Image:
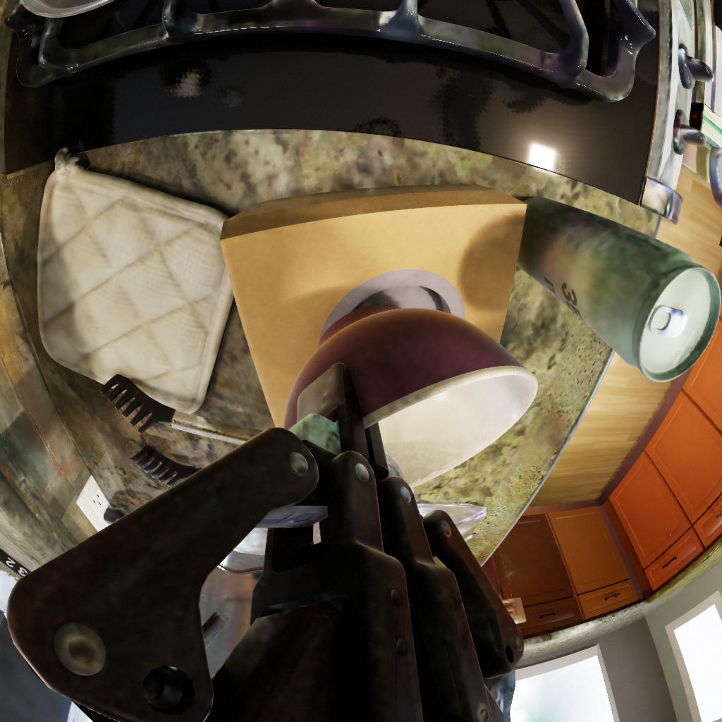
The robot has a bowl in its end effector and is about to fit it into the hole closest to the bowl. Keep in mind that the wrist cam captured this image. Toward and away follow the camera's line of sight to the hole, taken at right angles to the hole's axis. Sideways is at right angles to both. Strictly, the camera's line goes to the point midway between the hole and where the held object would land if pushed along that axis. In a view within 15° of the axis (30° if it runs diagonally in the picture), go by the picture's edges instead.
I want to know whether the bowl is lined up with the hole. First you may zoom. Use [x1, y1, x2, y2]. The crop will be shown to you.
[190, 180, 490, 480]
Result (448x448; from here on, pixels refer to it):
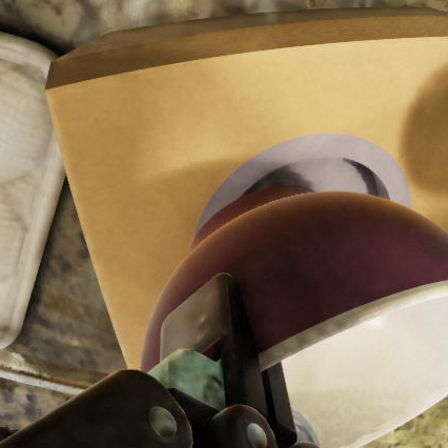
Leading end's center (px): [262, 241]
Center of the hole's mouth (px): [308, 239]
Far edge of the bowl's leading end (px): [284, 275]
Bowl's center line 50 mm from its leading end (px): [323, 368]
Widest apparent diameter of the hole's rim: 186 px
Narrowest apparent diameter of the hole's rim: 138 px
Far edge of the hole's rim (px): [336, 294]
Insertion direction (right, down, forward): [-0.28, -0.62, 0.73]
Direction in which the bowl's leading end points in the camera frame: [-0.35, -0.76, 0.54]
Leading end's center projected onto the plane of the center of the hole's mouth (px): [255, 226]
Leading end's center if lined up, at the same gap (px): [317, 254]
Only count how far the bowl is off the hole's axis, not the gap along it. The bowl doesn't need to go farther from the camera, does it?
Yes, it does.
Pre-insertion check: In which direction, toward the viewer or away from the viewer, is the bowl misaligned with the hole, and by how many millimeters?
Toward the viewer, 17.7 mm
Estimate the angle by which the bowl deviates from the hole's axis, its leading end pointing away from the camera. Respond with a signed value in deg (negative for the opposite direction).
-14
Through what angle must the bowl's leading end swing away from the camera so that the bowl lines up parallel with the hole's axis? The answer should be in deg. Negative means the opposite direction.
14
